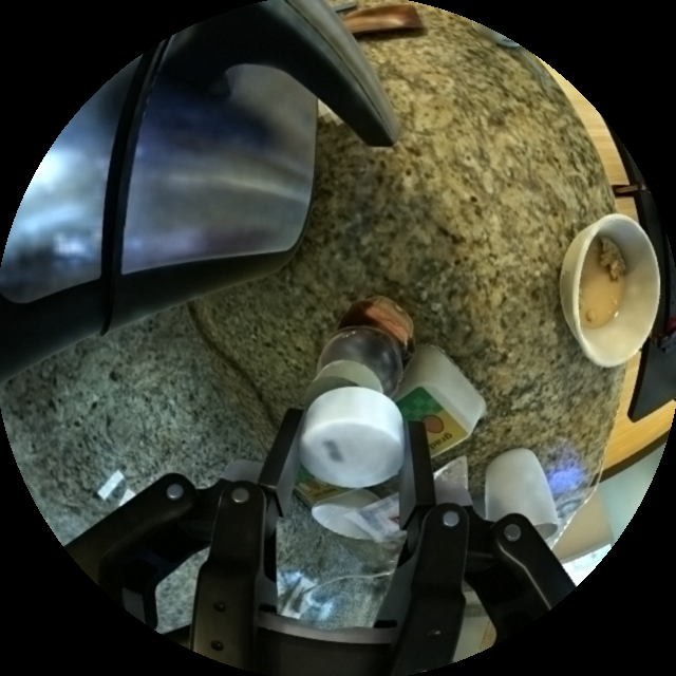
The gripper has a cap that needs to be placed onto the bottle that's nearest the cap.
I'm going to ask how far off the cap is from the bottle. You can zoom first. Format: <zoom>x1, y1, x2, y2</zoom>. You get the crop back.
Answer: <zoom>260, 320, 450, 510</zoom>
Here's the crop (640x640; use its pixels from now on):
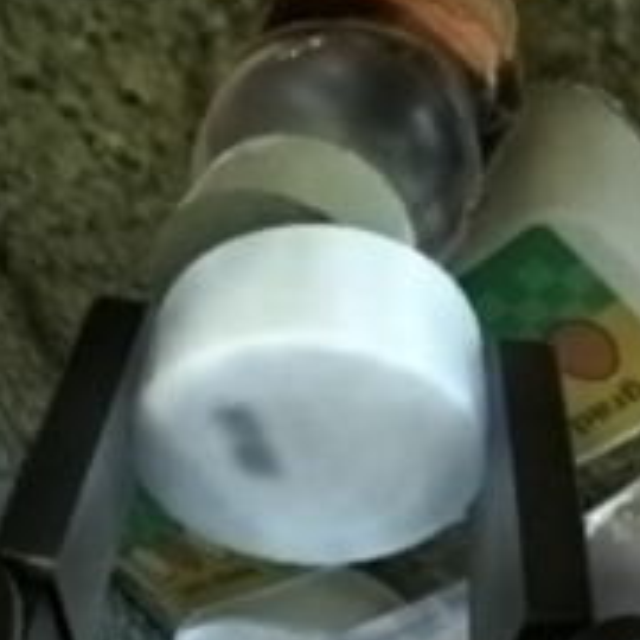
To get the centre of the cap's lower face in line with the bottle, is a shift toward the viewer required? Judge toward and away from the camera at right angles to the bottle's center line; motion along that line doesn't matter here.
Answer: no
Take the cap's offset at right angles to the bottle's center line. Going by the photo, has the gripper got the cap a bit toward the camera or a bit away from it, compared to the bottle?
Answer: A bit toward the camera, 3.3 mm.
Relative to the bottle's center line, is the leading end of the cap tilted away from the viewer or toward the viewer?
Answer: away
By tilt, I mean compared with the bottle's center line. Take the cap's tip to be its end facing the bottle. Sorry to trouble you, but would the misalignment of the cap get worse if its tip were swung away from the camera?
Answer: Yes
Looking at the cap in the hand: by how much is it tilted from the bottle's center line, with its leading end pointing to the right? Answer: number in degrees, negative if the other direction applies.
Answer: -12
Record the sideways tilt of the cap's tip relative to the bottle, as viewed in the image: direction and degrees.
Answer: Left, 12°
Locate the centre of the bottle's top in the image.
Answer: (267, 299)
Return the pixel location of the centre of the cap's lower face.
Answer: (316, 358)
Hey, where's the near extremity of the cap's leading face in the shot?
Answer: (378, 232)
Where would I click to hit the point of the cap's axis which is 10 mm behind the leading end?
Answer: (311, 414)
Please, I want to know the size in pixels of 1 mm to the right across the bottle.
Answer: 7.3
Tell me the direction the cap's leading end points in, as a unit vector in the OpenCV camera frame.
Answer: [0.11, -0.35, 0.93]
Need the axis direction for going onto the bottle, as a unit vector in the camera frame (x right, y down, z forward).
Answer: [0.33, -0.35, 0.88]
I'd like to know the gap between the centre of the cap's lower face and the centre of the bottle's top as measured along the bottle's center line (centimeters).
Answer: 0.95 cm
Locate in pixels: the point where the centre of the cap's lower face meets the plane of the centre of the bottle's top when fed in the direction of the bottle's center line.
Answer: (336, 312)
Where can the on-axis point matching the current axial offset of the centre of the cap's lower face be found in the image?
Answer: (242, 343)
